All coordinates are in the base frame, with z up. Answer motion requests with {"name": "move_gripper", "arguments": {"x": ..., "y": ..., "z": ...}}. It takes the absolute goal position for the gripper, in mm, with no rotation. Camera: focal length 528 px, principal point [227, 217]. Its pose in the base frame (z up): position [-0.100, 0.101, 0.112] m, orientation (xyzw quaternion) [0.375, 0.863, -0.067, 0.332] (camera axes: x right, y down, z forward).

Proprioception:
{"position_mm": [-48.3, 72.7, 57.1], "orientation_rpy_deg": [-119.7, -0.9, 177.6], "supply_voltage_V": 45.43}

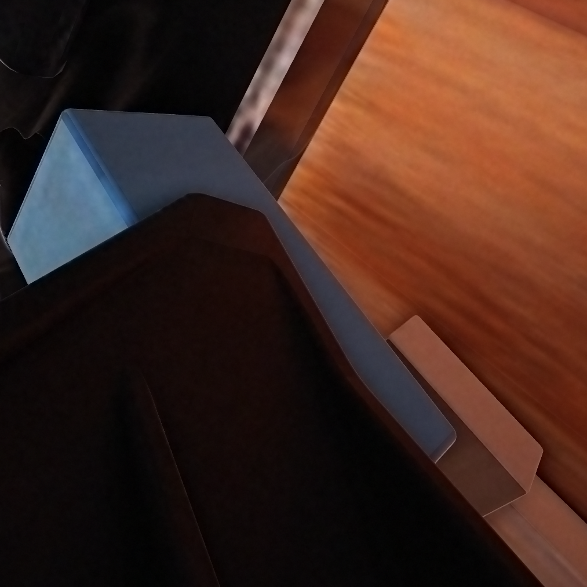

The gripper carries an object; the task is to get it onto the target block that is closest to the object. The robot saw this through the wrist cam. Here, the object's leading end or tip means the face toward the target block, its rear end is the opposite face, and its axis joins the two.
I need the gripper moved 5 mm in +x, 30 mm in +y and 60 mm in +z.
{"name": "move_gripper", "arguments": {"x": -43.3, "y": 102.7, "z": 117.1}}
